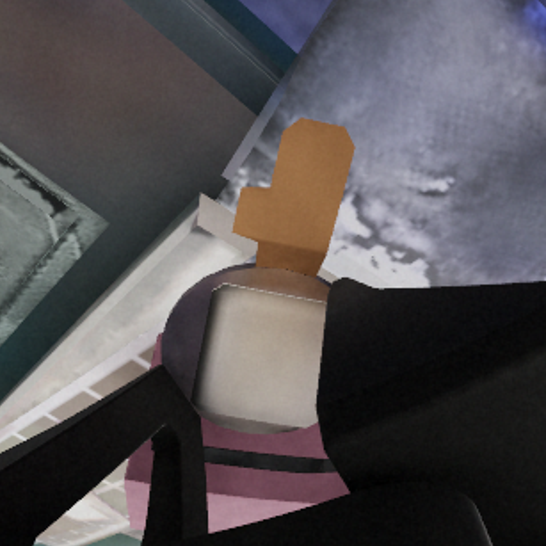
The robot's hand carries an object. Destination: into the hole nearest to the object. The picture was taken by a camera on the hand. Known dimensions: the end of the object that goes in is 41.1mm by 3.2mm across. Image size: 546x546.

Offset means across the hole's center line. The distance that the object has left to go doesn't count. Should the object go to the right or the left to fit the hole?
It should go to the right.
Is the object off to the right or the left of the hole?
It's off to the left.
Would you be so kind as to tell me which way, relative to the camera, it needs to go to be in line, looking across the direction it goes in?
Away from the camera
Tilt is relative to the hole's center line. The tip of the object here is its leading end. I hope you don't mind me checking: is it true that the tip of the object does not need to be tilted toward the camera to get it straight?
Yes
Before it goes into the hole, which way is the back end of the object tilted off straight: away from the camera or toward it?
The back end is tilted 15° away from the camera.
